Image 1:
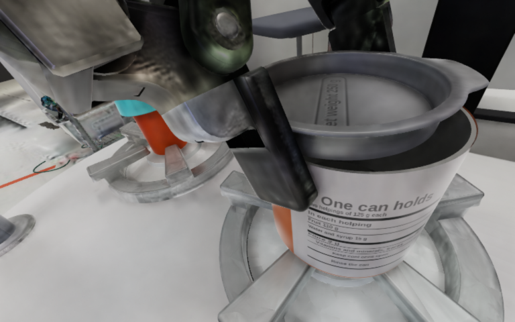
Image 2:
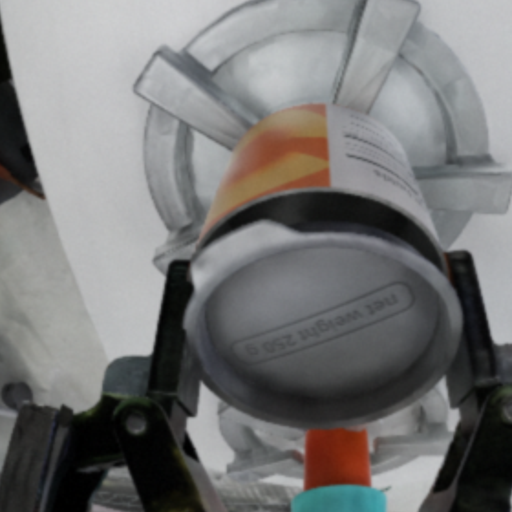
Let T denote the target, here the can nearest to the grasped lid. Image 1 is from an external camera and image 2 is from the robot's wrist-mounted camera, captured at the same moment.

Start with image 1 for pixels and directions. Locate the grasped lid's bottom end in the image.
x=332, y=105

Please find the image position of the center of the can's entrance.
x=350, y=112

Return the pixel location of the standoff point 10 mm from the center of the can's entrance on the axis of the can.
x=354, y=83

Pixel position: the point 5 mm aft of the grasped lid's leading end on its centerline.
x=334, y=91

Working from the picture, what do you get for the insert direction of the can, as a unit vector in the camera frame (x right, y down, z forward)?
[0.15, 0.78, 0.61]

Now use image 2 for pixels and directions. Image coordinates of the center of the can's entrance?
x=317, y=300

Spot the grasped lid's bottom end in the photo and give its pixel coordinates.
x=322, y=323

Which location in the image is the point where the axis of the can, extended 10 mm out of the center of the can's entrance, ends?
x=317, y=329

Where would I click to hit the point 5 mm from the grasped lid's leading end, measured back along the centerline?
x=322, y=337

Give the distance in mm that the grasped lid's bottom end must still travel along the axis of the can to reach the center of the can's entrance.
1.9 mm

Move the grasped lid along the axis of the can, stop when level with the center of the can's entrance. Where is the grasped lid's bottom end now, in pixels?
x=322, y=318

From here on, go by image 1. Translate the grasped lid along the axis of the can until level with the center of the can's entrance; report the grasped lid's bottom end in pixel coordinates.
x=332, y=110

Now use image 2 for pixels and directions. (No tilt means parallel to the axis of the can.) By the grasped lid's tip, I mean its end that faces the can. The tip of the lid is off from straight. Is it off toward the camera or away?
away

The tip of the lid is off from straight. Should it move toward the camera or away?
toward

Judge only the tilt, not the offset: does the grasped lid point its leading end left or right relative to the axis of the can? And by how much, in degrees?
left, 1 deg

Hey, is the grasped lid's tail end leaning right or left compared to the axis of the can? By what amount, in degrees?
right, 1 deg

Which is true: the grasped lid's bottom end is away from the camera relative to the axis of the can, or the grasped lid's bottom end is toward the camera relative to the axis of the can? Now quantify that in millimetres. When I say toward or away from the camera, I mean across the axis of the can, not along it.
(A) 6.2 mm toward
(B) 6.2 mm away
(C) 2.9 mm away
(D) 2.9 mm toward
B

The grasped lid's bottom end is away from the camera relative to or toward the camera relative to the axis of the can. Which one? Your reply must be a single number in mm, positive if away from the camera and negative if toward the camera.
6.2
